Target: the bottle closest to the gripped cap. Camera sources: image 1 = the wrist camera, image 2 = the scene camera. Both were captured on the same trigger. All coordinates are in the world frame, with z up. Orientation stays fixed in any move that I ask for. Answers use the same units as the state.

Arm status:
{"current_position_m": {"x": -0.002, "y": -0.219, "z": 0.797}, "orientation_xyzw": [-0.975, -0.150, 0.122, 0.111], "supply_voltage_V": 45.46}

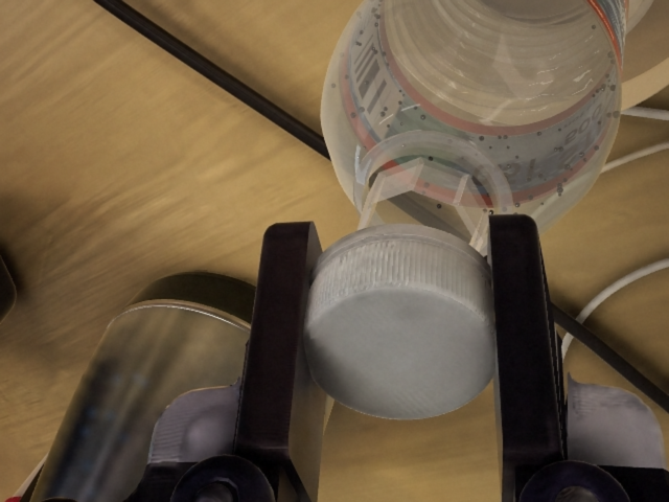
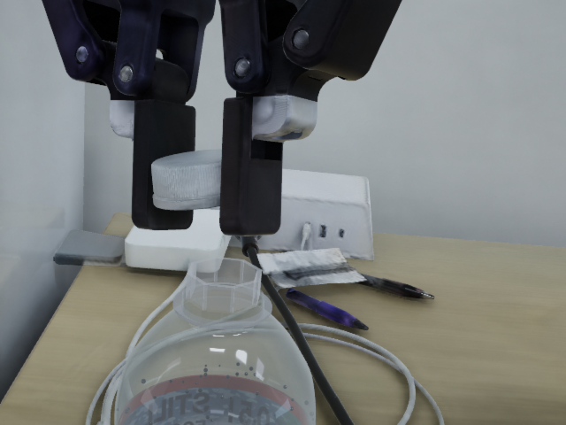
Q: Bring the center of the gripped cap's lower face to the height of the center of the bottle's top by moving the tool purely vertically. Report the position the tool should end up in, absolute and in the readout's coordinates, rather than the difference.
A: {"x": -0.002, "y": -0.219, "z": 0.772}
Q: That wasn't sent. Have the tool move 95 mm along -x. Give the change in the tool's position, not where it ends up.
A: {"x": -0.095, "y": 0.000, "z": 0.000}
